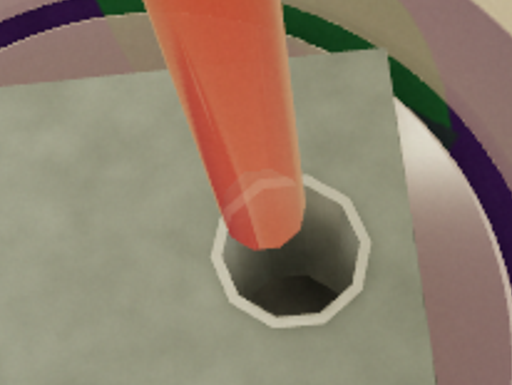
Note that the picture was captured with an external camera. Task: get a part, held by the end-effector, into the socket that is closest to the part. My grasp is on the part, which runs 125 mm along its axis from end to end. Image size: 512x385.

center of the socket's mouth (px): [290, 249]
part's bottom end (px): [262, 209]
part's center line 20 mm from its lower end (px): [238, 106]
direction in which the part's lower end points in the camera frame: [0.12, 0.33, 0.94]
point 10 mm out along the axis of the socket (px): [288, 200]
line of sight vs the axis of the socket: 18°
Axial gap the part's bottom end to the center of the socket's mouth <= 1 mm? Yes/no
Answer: no
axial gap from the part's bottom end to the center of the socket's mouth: 7.9 mm
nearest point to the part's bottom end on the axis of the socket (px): [288, 211]
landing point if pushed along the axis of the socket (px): [266, 246]
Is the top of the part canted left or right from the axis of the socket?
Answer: left
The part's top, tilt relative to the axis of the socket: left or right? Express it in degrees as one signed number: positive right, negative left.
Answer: -2
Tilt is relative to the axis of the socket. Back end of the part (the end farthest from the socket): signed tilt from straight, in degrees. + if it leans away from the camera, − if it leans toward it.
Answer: -5°
